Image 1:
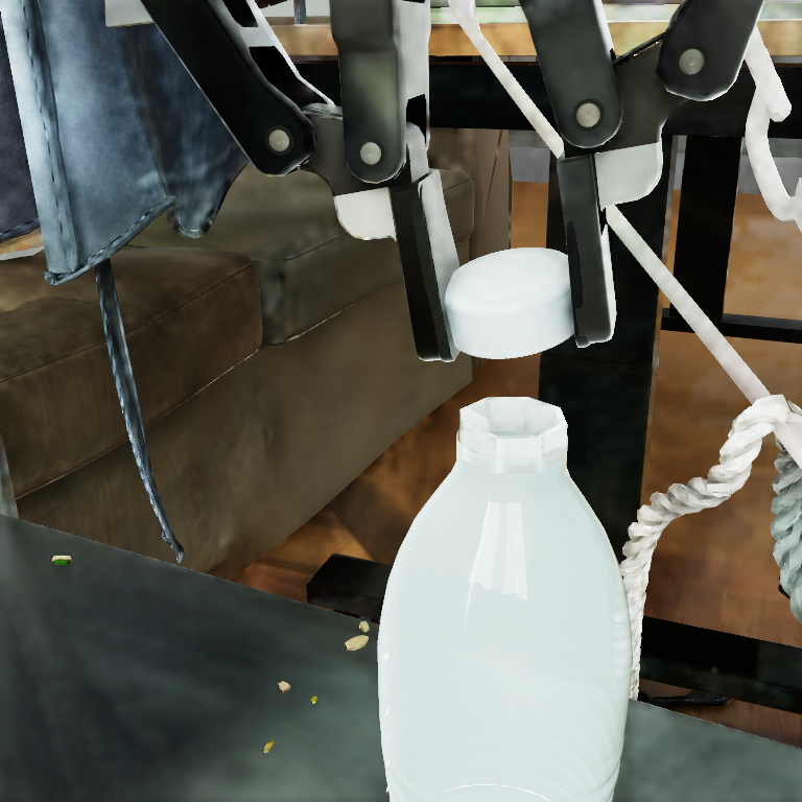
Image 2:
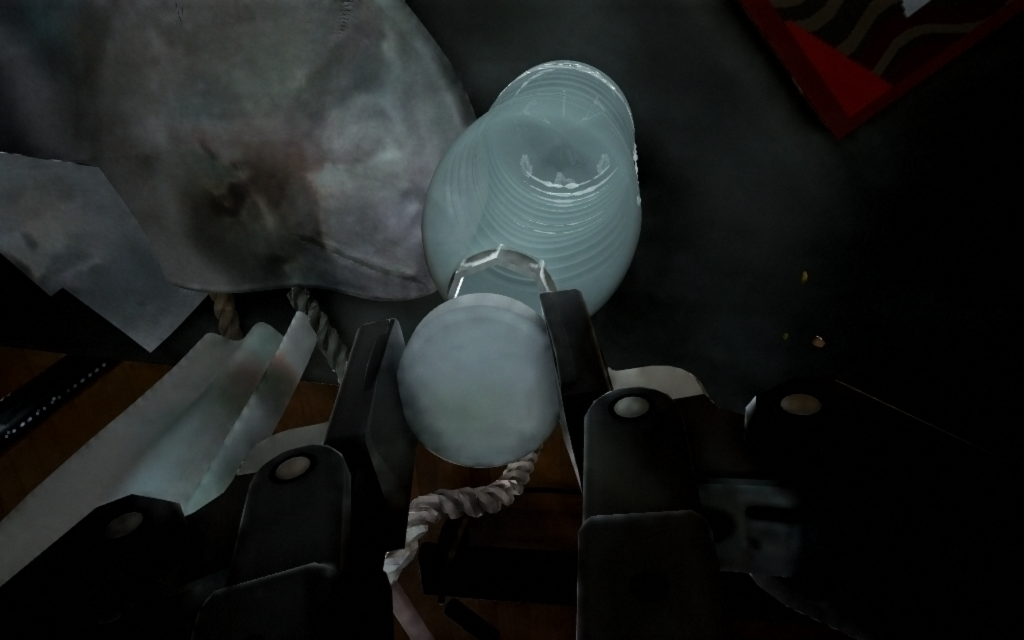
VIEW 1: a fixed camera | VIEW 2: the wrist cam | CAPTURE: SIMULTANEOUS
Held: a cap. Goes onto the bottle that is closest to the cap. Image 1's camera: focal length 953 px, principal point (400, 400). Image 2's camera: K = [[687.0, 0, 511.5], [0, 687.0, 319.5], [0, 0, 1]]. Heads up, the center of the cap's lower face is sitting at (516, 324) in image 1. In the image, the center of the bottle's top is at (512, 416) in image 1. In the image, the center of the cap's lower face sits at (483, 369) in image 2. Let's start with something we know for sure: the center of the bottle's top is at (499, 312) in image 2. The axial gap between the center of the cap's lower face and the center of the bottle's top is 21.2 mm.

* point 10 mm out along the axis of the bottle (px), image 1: (513, 374)
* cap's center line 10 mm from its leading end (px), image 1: (509, 283)
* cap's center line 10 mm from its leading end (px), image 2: (481, 387)
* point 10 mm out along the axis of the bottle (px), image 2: (492, 334)
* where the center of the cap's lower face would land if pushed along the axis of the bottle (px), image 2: (500, 319)
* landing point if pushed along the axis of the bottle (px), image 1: (514, 413)
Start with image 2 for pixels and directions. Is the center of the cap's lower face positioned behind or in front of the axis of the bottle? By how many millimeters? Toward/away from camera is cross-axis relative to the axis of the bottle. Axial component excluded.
behind, 2 mm
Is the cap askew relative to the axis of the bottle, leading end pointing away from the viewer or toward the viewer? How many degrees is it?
away, 14°
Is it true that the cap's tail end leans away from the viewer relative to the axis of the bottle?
no
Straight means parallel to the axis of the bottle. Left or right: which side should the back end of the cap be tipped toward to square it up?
Left
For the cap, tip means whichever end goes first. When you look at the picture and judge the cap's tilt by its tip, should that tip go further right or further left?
The tip should go further right.
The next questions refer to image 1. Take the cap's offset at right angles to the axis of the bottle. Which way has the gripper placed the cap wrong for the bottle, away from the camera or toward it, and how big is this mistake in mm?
Away from the camera, 2 mm.
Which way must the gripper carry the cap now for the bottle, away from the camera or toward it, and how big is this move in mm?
Toward the camera, 2 mm.
